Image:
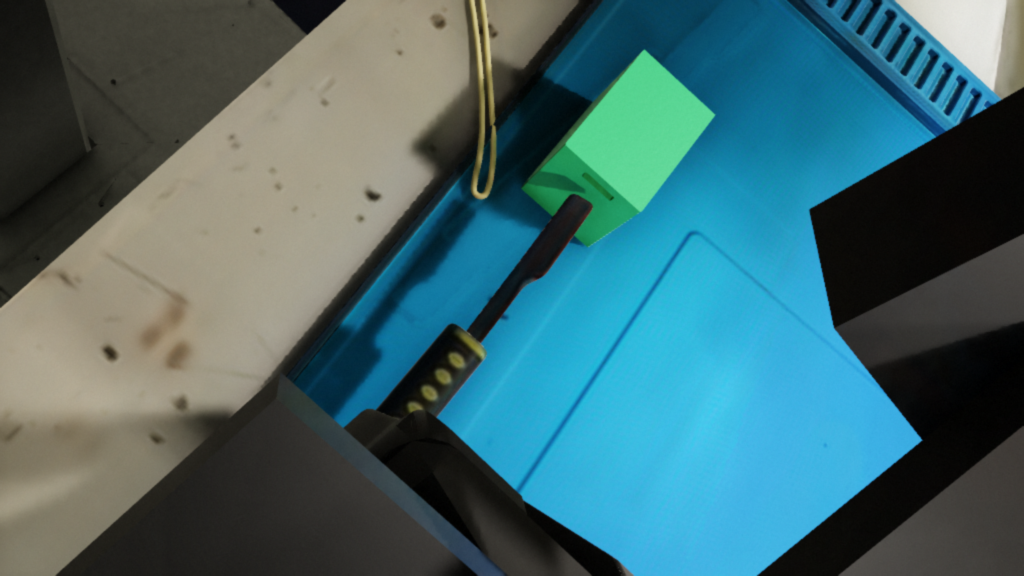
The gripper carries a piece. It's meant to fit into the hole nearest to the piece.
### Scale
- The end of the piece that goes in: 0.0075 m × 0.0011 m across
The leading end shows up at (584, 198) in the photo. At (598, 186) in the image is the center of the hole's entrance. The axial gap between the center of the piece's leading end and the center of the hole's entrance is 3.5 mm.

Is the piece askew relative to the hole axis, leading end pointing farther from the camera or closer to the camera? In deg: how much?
closer, 3°
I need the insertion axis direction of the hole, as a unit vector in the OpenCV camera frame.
[0.58, -0.72, 0.37]
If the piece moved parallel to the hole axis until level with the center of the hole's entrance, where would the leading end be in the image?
(593, 188)
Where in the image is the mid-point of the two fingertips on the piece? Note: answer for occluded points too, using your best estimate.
(376, 448)
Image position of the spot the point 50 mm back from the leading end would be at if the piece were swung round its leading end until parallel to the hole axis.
(457, 357)
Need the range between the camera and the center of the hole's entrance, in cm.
22.2 cm
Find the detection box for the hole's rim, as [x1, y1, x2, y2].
[582, 172, 613, 200]
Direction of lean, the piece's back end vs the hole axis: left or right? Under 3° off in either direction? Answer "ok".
ok
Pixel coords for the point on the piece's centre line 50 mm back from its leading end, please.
(453, 358)
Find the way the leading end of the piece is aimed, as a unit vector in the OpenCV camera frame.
[0.60, -0.73, 0.33]
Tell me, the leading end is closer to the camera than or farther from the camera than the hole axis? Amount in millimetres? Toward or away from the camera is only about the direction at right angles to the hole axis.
farther, 2.1 mm
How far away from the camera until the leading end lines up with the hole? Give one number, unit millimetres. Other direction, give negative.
-2.1
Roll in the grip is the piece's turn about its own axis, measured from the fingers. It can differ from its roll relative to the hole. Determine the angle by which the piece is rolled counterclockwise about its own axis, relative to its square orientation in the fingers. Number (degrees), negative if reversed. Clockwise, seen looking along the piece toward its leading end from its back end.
18
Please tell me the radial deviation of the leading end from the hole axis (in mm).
2.2 mm
